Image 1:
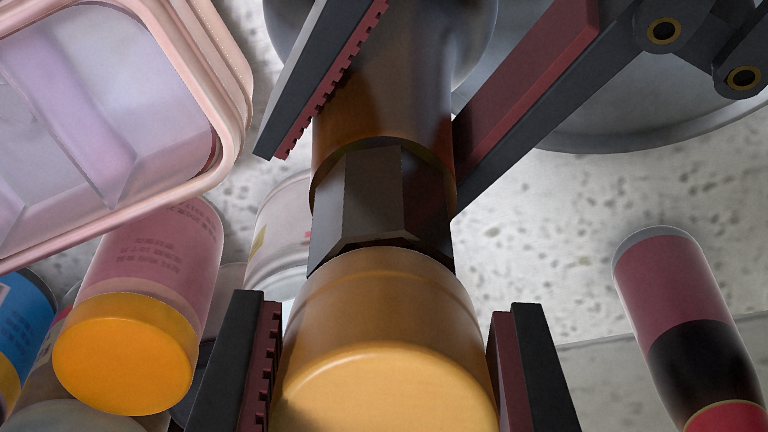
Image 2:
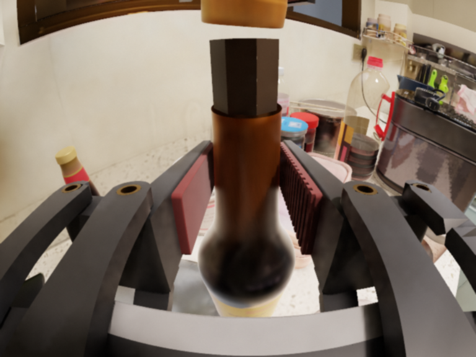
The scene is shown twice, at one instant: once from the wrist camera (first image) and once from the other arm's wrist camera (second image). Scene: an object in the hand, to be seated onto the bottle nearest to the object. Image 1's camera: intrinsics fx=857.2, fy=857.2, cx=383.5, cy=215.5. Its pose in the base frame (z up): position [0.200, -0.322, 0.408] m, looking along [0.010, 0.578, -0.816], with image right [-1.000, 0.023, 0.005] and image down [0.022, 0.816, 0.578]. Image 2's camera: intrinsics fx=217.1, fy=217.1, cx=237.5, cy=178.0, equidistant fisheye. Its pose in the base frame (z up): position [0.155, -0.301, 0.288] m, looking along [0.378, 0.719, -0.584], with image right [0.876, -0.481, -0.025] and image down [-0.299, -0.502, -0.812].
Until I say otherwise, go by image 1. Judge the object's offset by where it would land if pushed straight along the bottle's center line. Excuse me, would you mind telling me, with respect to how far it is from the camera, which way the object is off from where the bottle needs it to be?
Too far from the camera
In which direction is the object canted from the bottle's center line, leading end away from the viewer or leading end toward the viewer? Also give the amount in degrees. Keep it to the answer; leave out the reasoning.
12° away
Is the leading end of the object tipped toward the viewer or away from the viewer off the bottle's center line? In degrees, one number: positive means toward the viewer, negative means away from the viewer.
-12
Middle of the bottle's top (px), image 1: [383, 293]
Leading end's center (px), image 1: [382, 329]
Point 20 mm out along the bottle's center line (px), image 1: [384, 373]
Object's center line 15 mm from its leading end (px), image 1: [382, 378]
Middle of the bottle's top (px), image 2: [245, 38]
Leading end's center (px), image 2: [242, 22]
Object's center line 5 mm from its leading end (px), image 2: [243, 11]
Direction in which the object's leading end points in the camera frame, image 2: [-0.07, 0.69, 0.72]
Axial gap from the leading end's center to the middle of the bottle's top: 6.9 mm
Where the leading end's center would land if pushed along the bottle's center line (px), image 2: [242, 38]
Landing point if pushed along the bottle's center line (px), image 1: [382, 303]
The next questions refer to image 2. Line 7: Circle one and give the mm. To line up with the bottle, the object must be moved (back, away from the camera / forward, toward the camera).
Forward, toward the camera, 2.3 mm
